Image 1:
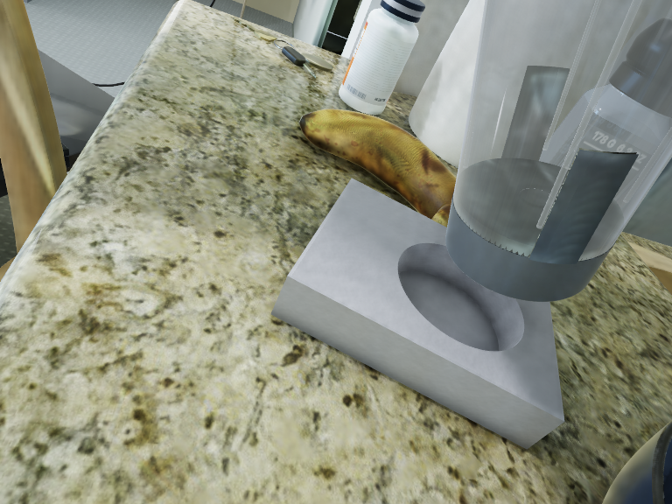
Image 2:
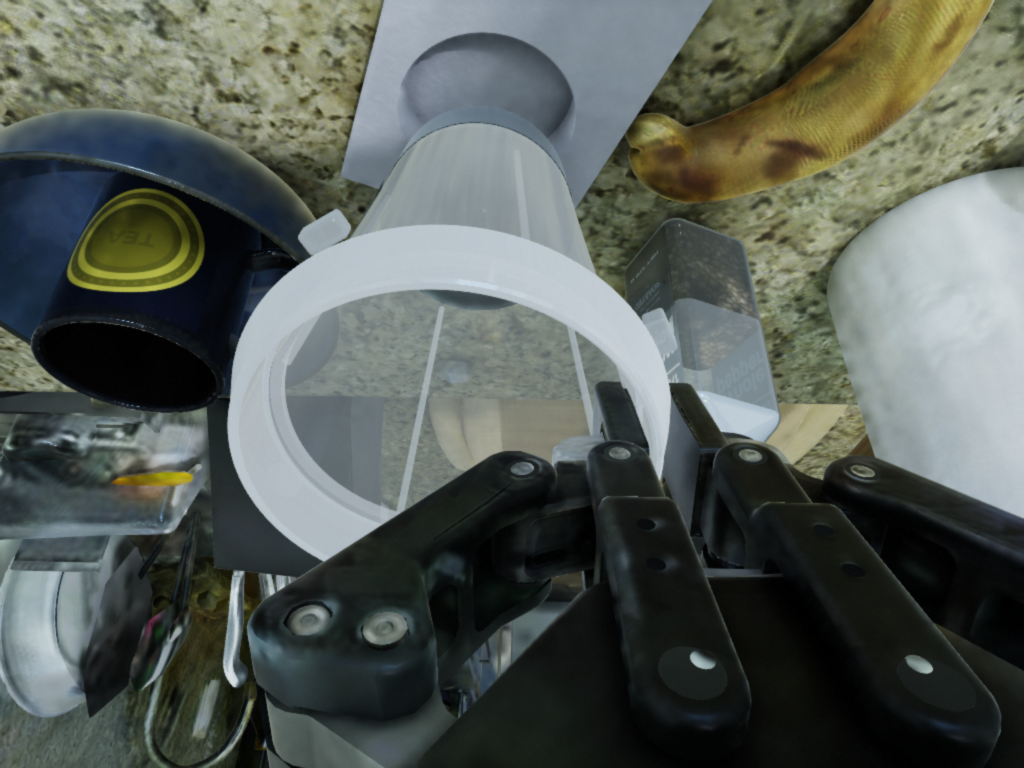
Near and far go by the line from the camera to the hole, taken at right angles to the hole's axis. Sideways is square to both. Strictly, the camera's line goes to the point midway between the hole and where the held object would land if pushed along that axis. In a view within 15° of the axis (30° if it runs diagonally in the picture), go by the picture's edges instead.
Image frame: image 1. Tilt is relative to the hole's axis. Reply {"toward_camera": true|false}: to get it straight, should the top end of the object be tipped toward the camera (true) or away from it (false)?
{"toward_camera": false}

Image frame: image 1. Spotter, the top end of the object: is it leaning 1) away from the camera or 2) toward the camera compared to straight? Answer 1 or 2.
2

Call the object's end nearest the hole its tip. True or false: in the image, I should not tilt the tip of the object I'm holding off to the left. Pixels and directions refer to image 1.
False

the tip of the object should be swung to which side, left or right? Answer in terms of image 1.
left

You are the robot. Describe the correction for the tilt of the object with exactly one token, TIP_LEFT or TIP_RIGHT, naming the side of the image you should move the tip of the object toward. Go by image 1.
TIP_LEFT

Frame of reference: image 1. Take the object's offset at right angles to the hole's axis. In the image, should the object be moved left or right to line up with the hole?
Left
